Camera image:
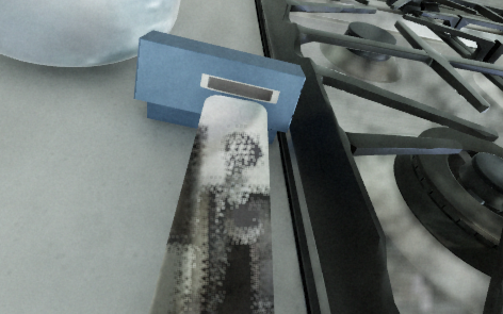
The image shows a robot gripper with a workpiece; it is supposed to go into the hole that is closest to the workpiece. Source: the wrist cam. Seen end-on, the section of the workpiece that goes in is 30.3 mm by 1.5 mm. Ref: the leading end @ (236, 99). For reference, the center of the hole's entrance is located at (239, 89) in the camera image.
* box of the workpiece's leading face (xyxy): [212, 94, 261, 104]
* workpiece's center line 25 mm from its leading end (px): (232, 135)
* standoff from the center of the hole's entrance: 14.5 mm
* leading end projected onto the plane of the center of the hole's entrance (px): (238, 88)

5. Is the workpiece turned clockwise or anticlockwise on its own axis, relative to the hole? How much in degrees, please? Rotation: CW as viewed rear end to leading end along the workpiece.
1 deg anticlockwise

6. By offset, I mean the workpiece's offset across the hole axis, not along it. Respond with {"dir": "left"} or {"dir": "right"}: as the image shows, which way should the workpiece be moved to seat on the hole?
{"dir": "right"}

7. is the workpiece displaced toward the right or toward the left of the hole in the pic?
toward the left

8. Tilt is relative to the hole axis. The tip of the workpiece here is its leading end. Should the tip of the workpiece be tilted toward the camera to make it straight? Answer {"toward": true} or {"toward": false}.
{"toward": false}

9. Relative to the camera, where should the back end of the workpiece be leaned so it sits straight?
Toward the camera

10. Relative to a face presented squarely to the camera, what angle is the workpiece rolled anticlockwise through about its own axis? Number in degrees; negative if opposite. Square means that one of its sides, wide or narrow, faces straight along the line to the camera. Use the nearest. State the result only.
-5
